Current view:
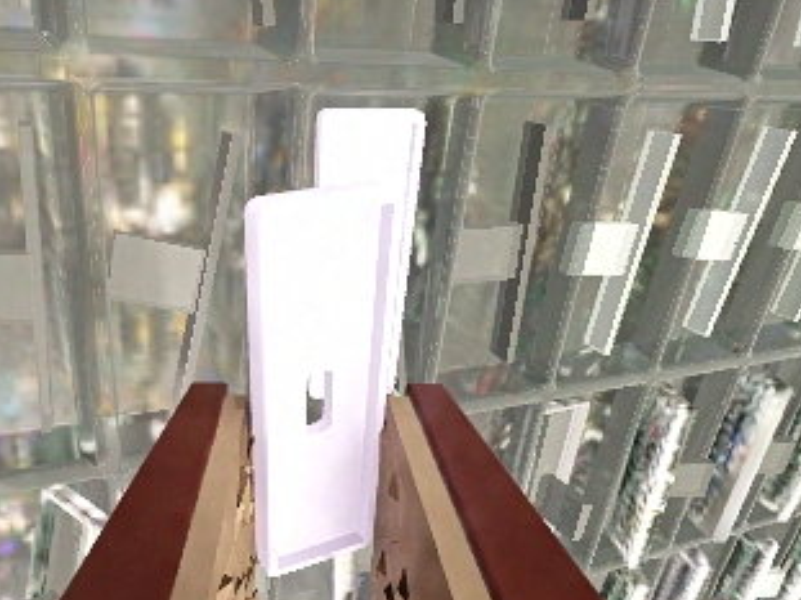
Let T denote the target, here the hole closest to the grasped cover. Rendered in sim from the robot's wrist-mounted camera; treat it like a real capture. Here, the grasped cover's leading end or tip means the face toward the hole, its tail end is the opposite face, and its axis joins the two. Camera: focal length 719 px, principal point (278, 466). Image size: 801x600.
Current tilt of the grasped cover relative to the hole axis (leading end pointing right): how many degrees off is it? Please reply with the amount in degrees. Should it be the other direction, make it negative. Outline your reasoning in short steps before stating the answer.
Leading end at (311, 394)
10 mm back along its center line: (368, 453)
If it were straight, that would be at (366, 447)
The difference has a component of 2.9 px right
At about 11.42 px/mm, that's 2.9 / 11.42 = 0.3 mm
Its tail end leans asin(0.3 / 10) = 2° that way, so its leading end points left
=> -2

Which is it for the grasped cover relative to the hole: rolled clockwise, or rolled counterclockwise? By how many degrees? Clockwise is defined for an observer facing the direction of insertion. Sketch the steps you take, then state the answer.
Across its leading end, its midline runs from (249, 410) to (369, 380)
Matched to the hole, that would run from (249, 404) to (368, 385)
So it's rolled about 5° counterclockwise
=> 5° counterclockwise

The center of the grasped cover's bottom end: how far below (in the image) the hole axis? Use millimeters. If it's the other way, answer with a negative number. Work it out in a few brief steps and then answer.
Leading end at (311, 394), hole at (201, 288)
Gap along the axis ≈ 25.2 mm
Pushed straight in, it lands at (217, 305)
Its miss has a component of 18.9 px toward the bottom of the picture
Scale that way ≈ 8.44 px/mm
Offset = 18.9 / 8.44 = 2.2 mm
=> 2.2

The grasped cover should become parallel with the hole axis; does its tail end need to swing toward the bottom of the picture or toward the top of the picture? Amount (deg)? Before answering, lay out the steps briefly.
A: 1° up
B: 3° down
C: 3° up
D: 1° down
Leading end at (311, 394)
10 mm back along its center line: (368, 453)
If it were straight, that would be at (366, 447)
The difference has a component of 7.0 px toward the bottom of the picture
At about 10.91 px/mm, that's 7.0 / 10.91 = 0.6 mm
Its tail end leans asin(0.6 / 10) = 3° that way, so its leading end points toward the top of the picture
=> C
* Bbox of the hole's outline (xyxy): [92, 82, 296, 459]
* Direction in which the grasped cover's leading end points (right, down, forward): [-0.42, -0.54, 0.73]
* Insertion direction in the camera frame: [-0.40, -0.49, 0.78]
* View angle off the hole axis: 25°
